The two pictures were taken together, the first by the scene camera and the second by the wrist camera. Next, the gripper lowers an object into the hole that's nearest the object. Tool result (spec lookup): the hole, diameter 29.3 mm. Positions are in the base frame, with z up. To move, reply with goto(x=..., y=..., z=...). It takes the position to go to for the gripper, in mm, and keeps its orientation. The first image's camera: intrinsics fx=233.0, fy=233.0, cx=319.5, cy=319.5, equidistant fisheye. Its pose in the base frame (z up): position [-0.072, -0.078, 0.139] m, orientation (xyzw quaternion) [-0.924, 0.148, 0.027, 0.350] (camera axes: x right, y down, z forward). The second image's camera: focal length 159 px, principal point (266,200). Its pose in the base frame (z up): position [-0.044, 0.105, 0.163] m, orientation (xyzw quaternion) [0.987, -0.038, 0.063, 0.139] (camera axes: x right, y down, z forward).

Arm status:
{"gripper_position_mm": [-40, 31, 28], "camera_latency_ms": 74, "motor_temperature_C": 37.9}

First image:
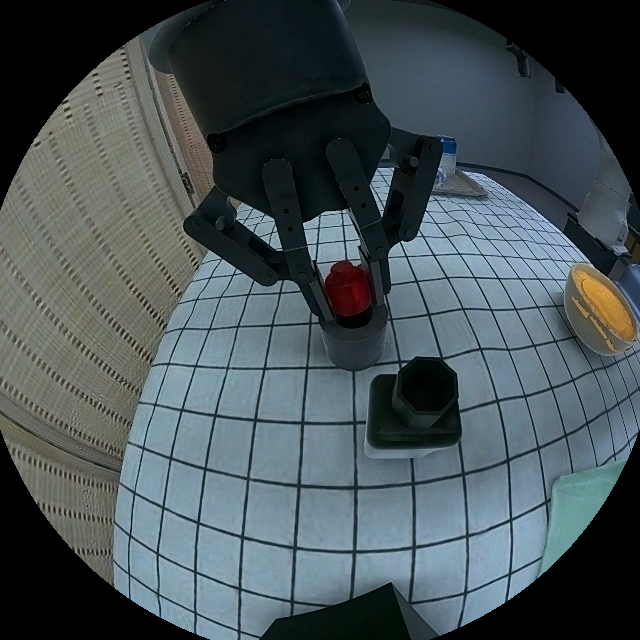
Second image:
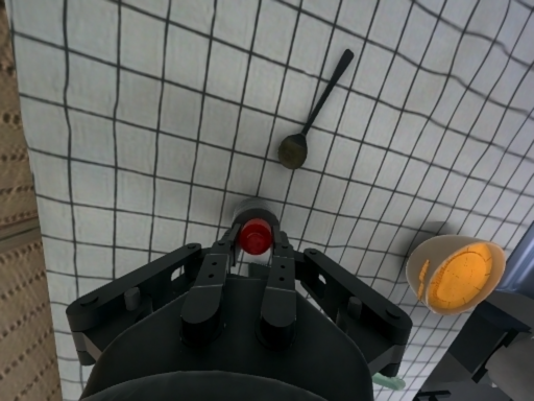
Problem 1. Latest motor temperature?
37.9 C
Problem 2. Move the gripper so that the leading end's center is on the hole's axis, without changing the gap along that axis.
goto(x=-41, y=28, z=28)
